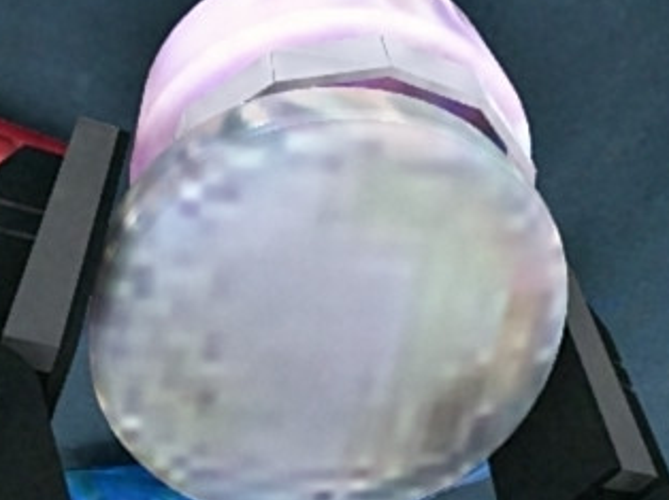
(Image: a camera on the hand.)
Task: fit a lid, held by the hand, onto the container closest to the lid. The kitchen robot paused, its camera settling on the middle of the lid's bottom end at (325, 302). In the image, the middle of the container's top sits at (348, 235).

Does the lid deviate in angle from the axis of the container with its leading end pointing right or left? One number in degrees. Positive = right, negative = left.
-4
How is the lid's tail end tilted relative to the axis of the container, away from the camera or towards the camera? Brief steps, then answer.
Leading end at (325, 302)
10 mm back along its center line: (338, 347)
If it were straight, that would be at (335, 362)
The difference has a component of 12.3 px towards the camera
At about 5.21 px/mm, that's 12.3 / 5.21 = 2.4 mm
Its tail end leans asin(2.4 / 10) = 14° that way, so its leading end points away from the camera
Answer: Towards
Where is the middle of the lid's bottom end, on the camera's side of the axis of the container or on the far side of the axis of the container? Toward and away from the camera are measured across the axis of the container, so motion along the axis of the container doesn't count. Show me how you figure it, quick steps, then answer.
Leading end at (325, 302), container at (348, 235)
Gap along the axis ≈ 9.4 mm
Pushed straight on, it lands at (318, 253)
Its miss has a component of 12.5 px away from the camera
Scale that way ≈ 5.13 px/mm
Offset = 12.5 / 5.13 = 2.4 mm
Answer: Far side
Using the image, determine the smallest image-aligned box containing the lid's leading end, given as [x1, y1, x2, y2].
[95, 85, 538, 475]
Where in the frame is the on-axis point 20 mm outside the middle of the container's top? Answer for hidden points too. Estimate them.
(370, 347)
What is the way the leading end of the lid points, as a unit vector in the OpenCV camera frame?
[-0.15, -0.40, 0.90]
